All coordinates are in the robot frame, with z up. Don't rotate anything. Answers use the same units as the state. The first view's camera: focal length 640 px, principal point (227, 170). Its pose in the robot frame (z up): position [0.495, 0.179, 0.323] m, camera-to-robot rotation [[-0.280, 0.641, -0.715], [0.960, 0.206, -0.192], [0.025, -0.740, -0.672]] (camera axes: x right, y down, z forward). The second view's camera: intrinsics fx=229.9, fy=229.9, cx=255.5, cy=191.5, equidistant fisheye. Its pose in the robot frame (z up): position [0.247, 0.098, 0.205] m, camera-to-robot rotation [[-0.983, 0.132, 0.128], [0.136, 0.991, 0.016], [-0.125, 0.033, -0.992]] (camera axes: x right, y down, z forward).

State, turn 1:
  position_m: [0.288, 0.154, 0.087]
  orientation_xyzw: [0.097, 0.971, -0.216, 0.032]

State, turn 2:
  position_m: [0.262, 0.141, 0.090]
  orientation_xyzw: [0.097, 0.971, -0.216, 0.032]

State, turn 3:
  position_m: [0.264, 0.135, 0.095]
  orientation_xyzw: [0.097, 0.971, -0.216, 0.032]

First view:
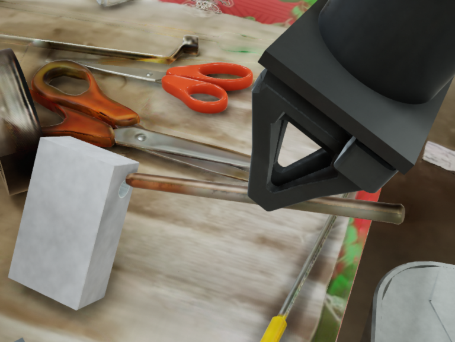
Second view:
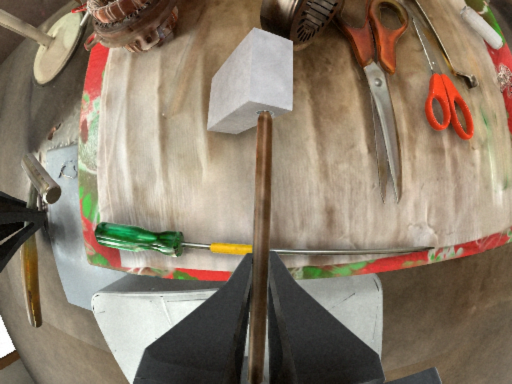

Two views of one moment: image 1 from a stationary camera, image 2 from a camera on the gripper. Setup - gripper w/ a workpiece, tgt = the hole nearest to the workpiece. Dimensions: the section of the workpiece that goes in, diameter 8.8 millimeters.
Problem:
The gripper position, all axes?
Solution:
[0.264, 0.135, 0.095]
